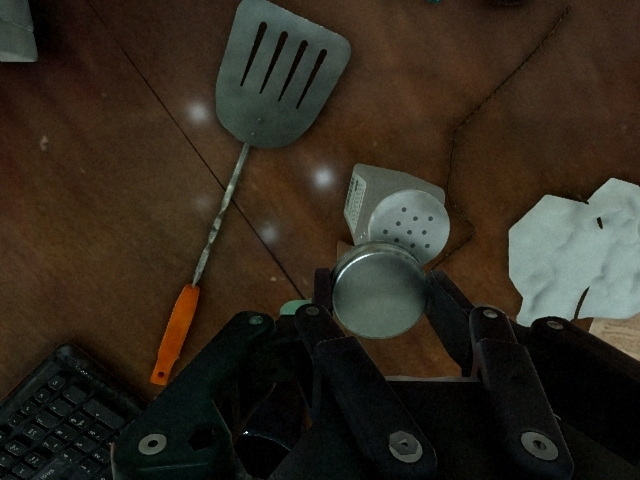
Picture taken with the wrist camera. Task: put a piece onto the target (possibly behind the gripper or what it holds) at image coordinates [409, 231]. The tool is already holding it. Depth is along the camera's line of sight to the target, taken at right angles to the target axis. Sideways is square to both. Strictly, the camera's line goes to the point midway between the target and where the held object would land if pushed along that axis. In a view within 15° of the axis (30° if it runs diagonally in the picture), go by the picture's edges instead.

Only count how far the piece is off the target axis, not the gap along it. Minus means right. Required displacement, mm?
-26 mm
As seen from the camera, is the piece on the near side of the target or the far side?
far
